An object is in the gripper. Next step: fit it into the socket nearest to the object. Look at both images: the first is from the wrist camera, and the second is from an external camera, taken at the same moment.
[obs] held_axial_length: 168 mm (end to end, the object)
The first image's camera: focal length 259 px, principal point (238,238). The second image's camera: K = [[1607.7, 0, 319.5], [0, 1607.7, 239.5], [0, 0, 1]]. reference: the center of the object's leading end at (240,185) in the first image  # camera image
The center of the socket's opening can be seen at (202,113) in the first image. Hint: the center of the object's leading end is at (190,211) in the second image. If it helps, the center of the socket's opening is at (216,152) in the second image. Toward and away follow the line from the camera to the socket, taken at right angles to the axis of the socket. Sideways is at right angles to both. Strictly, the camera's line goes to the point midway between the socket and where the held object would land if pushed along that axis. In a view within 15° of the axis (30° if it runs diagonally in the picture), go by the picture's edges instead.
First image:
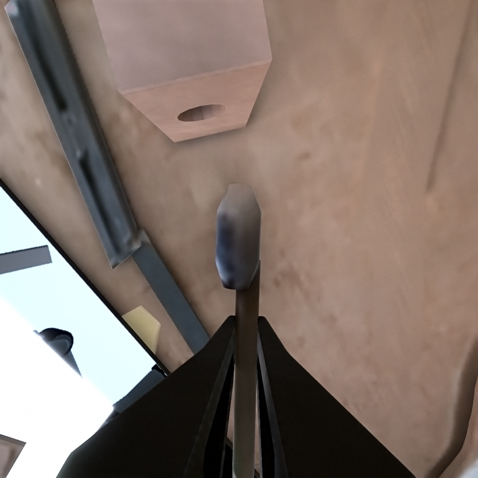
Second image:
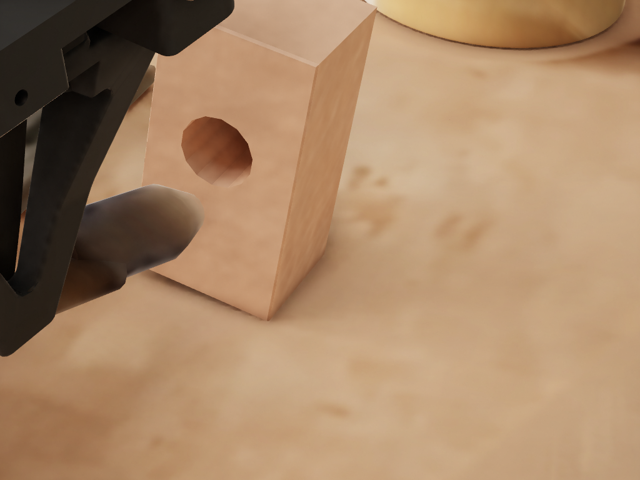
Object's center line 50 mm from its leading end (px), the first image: (236,307)
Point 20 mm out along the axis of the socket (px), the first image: (214,165)
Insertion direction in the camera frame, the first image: [-0.21, -0.95, -0.21]
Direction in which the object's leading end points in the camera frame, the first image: [0.03, -1.00, -0.04]
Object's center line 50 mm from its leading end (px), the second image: (31,270)
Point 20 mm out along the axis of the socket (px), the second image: (177,190)
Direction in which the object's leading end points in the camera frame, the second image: [0.59, -0.26, 0.76]
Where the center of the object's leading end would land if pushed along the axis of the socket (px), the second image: (248,152)
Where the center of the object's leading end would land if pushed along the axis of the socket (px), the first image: (223,106)

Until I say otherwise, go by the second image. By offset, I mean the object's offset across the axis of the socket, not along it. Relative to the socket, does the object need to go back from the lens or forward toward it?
Back from the lens, 7.4 mm.

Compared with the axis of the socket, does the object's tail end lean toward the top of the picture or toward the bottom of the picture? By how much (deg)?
Up, 17 degrees

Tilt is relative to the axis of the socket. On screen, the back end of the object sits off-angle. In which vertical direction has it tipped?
Up

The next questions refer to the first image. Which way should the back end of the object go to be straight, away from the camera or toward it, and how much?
Away from the camera, 10 degrees.

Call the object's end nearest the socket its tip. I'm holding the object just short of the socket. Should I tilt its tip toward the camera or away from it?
Toward the camera.

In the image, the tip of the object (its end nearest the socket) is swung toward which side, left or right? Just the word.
right

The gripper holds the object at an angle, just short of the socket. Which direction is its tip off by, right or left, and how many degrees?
Right, 14 degrees

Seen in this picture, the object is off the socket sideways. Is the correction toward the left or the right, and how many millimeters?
Toward the left, 8.5 mm

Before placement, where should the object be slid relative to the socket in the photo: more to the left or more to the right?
It should be slid more to the left.
